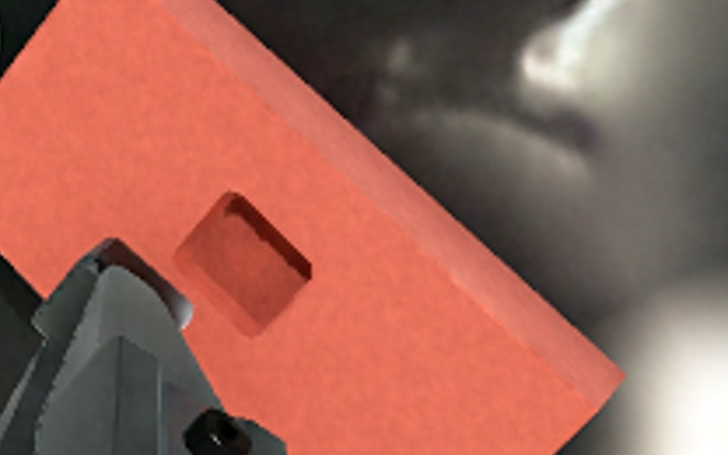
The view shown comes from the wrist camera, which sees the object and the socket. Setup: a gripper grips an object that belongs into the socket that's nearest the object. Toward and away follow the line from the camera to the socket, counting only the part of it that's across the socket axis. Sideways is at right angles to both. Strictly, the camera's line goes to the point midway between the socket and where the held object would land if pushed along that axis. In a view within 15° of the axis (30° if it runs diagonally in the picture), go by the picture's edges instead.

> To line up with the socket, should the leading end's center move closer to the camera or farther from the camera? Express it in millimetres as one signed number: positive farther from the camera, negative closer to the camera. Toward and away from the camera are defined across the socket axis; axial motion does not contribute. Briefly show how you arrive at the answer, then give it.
Leading end at [129, 301], socket at [241, 264]
Gap along the axis ≈ 25.5 mm
Pushed straight in, it lands at [210, 271]
Its miss has a component of 31.3 px farther from the camera
Scale that way ≈ 6.9 px/mm
Offset = 31.3 / 6.9 = 4.5 mm
Answer: -4.5
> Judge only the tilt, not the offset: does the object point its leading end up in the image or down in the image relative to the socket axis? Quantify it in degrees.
Up, 9 degrees
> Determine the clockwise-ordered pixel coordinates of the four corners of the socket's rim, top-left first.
[230, 185], [318, 269], [251, 344], [167, 259]
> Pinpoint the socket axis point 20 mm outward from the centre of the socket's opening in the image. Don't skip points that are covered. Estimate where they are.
[181, 287]
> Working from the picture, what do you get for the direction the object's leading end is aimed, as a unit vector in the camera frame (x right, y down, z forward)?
[0.40, -0.17, 0.90]
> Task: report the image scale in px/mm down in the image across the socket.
7.6
